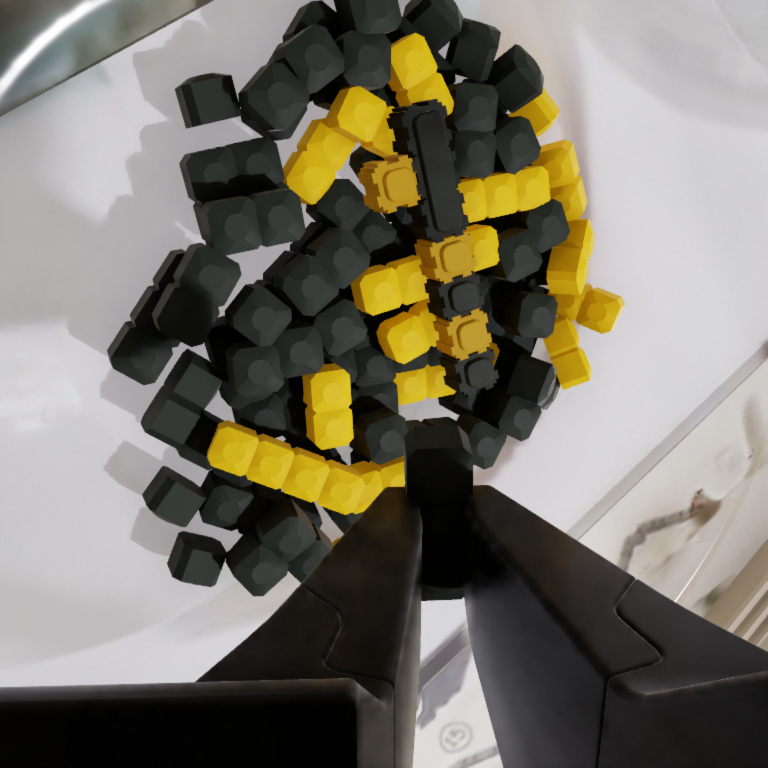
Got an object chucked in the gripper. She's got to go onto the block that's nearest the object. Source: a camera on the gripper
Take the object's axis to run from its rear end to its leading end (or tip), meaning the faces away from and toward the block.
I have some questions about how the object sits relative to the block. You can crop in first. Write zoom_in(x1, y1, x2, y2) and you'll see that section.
zoom_in(240, 310, 600, 670)
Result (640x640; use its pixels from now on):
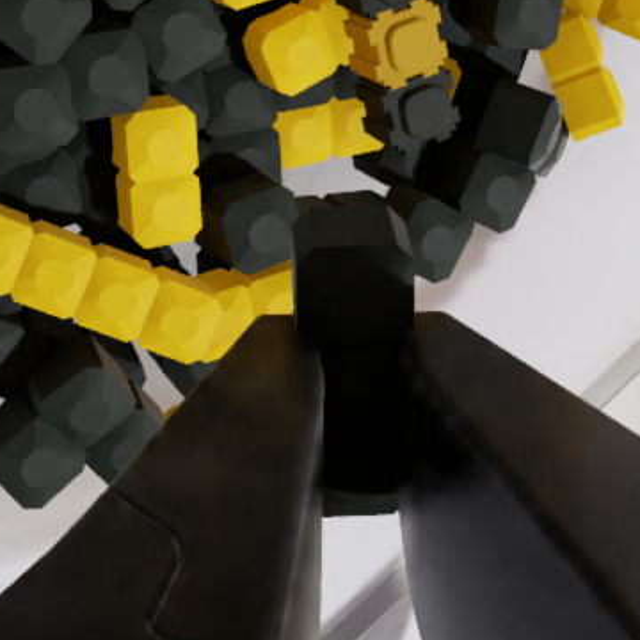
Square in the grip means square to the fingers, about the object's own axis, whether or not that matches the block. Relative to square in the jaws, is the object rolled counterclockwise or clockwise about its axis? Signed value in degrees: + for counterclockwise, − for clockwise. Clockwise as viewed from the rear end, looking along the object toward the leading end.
1
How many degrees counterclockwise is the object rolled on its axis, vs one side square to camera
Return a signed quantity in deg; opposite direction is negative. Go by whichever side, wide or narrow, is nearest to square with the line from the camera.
-8
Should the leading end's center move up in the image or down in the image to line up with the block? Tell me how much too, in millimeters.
Up, 2 mm
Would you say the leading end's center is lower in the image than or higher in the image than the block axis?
Lower
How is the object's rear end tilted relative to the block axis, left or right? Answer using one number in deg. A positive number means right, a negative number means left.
-21
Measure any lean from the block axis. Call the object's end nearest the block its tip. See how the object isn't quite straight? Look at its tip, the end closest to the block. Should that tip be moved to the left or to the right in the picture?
Left
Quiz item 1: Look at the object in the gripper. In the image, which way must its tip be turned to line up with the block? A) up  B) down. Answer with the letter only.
B
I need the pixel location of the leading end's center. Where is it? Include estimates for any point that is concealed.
(347, 341)
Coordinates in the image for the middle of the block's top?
(167, 179)
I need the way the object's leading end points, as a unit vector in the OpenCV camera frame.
[-0.03, -0.38, 0.92]
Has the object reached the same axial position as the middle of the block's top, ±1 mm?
No
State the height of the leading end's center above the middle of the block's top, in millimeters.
40 mm
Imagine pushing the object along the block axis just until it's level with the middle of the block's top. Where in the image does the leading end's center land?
(172, 200)
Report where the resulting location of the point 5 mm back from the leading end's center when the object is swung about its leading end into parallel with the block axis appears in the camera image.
(378, 365)
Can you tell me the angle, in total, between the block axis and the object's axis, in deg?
23°
